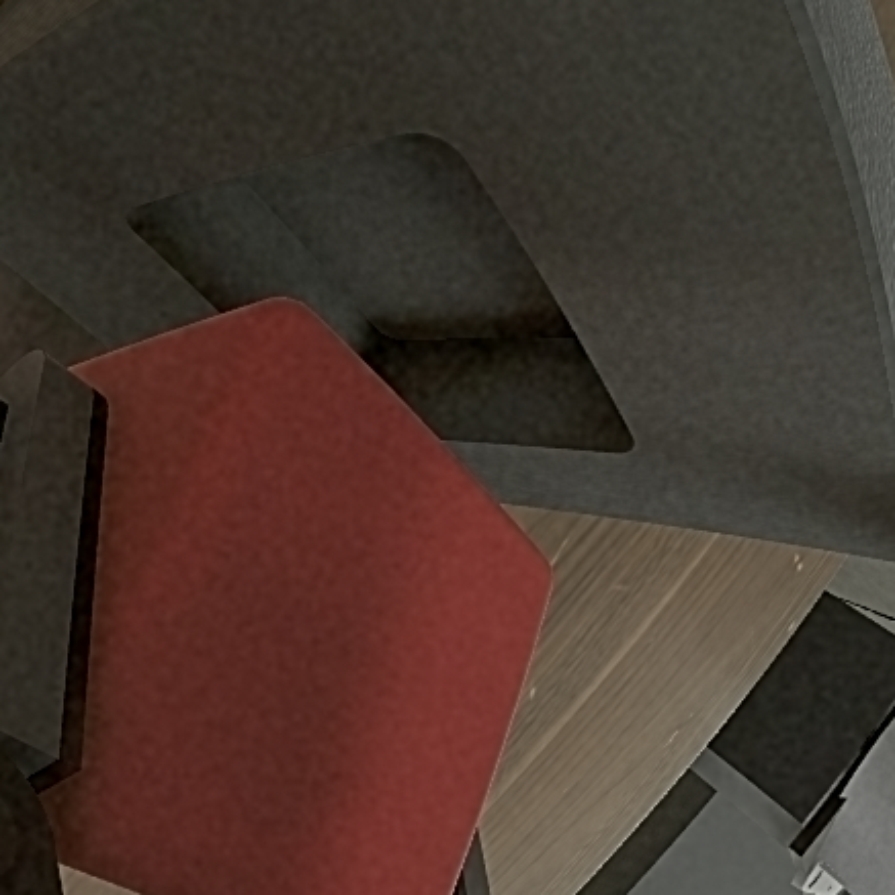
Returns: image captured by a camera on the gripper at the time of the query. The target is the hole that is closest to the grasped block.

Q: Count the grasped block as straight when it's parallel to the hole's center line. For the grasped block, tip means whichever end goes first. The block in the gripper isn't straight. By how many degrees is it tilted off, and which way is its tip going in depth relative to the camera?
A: 5°, tip away from the camera
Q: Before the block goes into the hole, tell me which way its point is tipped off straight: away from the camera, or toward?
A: Away
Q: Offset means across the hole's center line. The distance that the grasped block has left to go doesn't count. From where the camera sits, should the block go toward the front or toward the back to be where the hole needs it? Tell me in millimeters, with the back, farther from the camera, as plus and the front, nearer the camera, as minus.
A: +1.9 mm
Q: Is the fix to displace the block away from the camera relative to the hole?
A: Yes
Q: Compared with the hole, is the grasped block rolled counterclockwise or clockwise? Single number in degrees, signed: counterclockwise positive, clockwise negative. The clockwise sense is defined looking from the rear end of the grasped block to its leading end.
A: 5
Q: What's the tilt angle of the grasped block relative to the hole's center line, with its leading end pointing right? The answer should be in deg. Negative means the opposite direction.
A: -4
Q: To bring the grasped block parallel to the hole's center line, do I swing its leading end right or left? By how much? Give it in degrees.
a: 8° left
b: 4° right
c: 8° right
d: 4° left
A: b
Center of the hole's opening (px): [378, 321]
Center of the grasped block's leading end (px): [285, 459]
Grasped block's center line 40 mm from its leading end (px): [121, 851]
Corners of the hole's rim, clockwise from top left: [114, 213], [441, 125], [642, 456], [340, 434]
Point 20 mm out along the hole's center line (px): [301, 477]
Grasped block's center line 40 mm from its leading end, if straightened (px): [92, 835]
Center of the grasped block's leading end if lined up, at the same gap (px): [302, 475]
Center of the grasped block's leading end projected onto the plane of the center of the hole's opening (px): [364, 304]
